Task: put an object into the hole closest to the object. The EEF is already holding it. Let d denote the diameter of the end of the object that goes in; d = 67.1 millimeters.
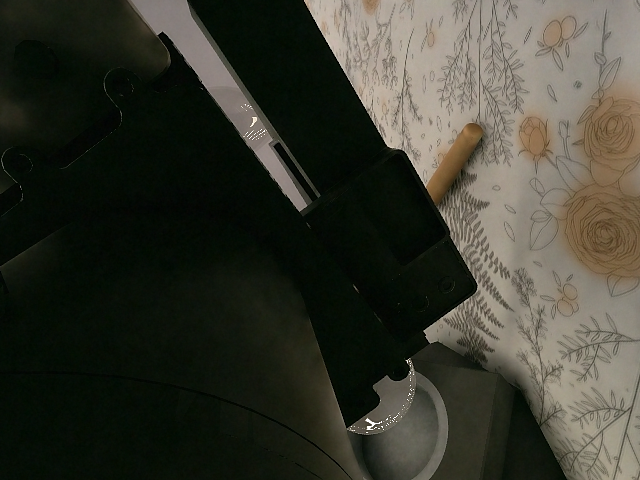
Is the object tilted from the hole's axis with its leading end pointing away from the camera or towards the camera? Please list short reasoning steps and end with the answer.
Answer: If it were straight, the object would be seen about 40° from end-on
It's seen about 23° from end-on
Its back end leans 40 - 23 = 17° towards the camera, so its leading end points away from the camera
Answer: away
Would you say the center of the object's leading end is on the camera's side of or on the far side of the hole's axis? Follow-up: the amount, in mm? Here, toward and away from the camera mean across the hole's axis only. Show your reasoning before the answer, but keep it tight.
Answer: Leading end at (367, 380), hole at (389, 426)
Gap along the axis ≈ 18.3 mm
Pushed straight in, it lands at (380, 391)
Its miss has a component of 25.3 px away from the camera
Scale that way ≈ 1.26 px/mm
Offset = 25.3 / 1.26 = 20.1 mm
Answer: 20.1 mm to the far side
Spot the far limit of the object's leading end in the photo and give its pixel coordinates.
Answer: (332, 355)
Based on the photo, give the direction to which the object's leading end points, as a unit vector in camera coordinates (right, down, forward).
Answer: [0.43, 0.53, 0.73]
